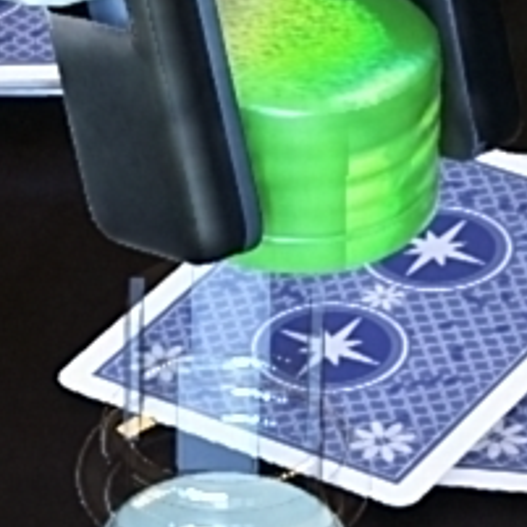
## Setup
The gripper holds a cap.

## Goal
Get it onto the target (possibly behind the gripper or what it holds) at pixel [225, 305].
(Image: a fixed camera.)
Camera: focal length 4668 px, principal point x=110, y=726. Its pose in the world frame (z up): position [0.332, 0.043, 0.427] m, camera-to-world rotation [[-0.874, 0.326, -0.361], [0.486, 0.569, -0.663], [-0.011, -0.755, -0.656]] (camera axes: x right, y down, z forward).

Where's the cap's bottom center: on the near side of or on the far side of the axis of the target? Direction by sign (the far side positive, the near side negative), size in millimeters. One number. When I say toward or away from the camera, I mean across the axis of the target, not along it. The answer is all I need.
-8.8
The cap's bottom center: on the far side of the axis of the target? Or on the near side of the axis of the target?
Near side
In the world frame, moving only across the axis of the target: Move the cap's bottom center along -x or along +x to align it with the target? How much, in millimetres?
+x, 1.4 mm
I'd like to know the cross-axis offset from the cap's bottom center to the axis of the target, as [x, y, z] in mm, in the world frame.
[1.4, -11.1, 0.0]
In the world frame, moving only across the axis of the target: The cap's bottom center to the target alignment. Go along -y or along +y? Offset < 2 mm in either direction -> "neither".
-y
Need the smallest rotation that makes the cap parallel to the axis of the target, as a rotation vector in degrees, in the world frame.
[-1, 0, 0]
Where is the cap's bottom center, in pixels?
x=299, y=196
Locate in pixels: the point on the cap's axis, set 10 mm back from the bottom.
x=300, y=105
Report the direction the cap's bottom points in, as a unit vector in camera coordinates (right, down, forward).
[0.02, 0.76, 0.65]
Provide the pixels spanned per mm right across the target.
10.3
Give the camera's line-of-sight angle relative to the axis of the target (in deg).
54°
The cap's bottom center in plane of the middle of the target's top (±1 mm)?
No
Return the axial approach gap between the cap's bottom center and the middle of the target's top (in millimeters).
19.0 mm
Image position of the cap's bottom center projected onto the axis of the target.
x=226, y=142
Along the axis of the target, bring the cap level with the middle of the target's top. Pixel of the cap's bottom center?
x=296, y=360
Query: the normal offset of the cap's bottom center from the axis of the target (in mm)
11.2 mm
